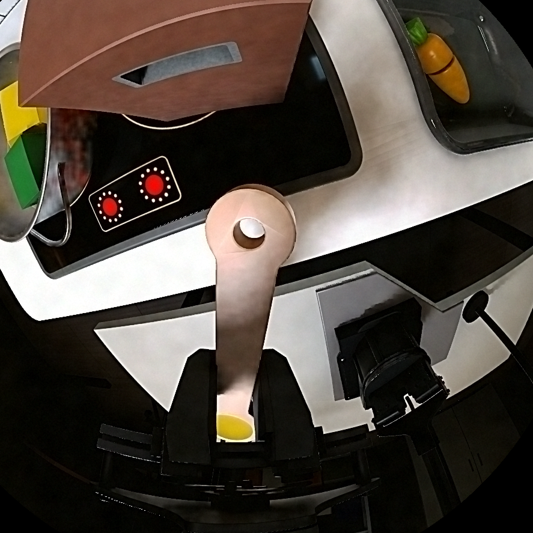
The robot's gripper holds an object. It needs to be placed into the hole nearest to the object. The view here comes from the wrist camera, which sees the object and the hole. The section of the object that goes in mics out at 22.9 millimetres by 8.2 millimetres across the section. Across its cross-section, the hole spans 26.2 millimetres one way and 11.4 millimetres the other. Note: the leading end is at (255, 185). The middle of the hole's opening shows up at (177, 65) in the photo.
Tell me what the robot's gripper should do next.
Tilt the object's back end 11 deg to the right, pivoting on its leading end. Roll it 5 deg clockwise, as seen from its back end. Move the object 14.7 mm to the left. Then guide it straight in.
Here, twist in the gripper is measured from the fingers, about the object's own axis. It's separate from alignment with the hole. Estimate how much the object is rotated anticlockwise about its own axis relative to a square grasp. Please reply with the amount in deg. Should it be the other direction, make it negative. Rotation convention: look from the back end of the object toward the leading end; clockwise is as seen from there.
14
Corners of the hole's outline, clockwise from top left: (118, 76), (226, 44), (234, 61), (141, 85)
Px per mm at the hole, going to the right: 4.2
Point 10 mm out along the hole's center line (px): (181, 102)
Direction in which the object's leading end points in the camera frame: [0.07, -0.92, -0.39]
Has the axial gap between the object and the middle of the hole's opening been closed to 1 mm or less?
No
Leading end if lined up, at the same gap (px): (195, 194)
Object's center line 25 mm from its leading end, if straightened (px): (264, 275)
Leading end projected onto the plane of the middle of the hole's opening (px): (238, 56)
